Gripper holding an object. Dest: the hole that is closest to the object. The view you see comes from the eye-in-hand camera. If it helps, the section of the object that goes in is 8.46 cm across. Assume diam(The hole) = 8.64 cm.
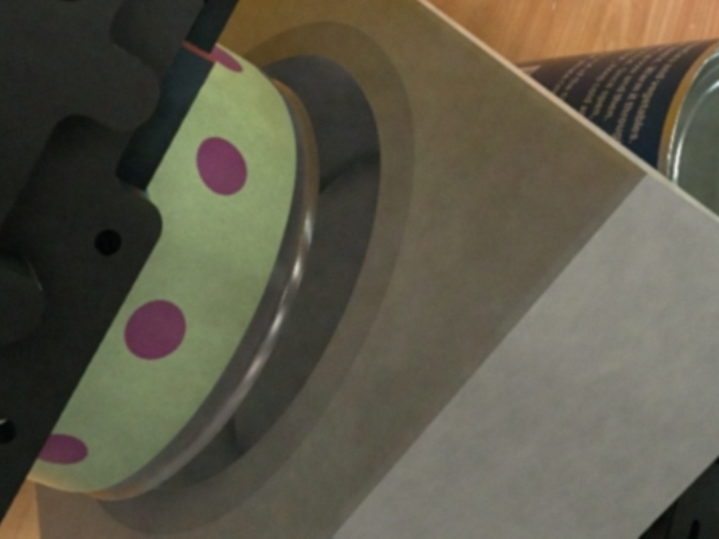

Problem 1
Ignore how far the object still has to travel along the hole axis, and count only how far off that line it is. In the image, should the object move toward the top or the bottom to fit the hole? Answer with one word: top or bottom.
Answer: top

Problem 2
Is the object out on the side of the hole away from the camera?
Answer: Yes

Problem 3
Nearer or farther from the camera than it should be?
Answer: farther
